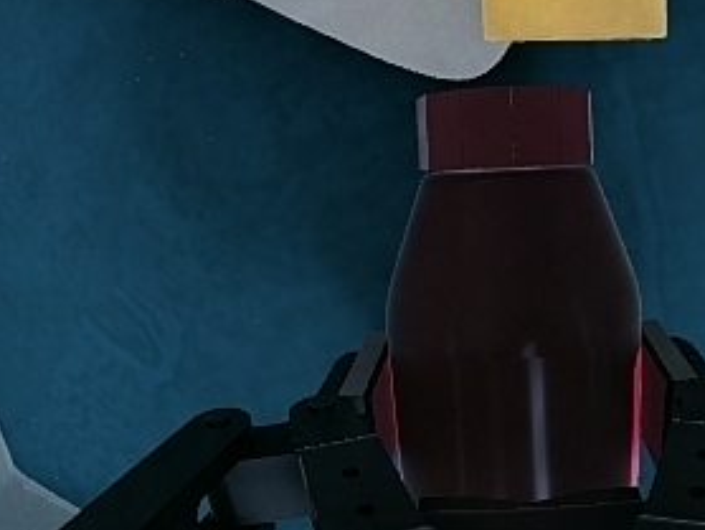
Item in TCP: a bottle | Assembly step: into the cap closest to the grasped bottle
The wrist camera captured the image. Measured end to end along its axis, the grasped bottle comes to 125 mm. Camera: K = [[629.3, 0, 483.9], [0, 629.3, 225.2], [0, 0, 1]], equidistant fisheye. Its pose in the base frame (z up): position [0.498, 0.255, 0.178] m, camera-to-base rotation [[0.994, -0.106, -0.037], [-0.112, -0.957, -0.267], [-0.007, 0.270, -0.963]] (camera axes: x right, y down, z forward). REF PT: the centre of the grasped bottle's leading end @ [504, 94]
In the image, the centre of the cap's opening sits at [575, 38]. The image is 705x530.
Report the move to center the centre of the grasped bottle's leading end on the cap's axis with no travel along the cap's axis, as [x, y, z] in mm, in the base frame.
[17.6, -1.2, -14.7]

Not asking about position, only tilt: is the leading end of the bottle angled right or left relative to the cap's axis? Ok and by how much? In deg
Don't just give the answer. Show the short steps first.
Leading end at [504, 94]
50 mm back along its center line: [514, 324]
If it were straight, that would be at [511, 312]
The difference has a component of 3.9 px right
At about 4.4 px/mm, that's 3.9 / 4.4 = 0.9 mm
Its tail end leans asin(0.9 / 50) = 1° that way, so its leading end points left
Final answer: left, 1 degree

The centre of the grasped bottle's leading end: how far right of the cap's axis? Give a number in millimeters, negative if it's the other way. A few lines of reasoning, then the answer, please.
Leading end at [504, 94], cap at [575, 38]
Gap along the axis ≈ 12.1 mm
Pushed straight in, it lands at [501, 38]
Its miss has a component of 73.5 px left
Scale that way ≈ 4.48 px/mm
Offset = 73.5 / 4.48 = 16.4 mm
Final answer: -16.4

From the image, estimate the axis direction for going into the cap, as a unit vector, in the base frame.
[0.07, 1.00, 0.00]

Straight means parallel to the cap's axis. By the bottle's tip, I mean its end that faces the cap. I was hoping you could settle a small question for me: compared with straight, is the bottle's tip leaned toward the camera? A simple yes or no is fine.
No

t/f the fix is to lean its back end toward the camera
false
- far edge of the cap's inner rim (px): [571, 39]
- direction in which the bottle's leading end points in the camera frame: [-0.05, -0.99, -0.11]
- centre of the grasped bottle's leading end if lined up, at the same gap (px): [576, 88]
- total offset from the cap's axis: 23.0 mm
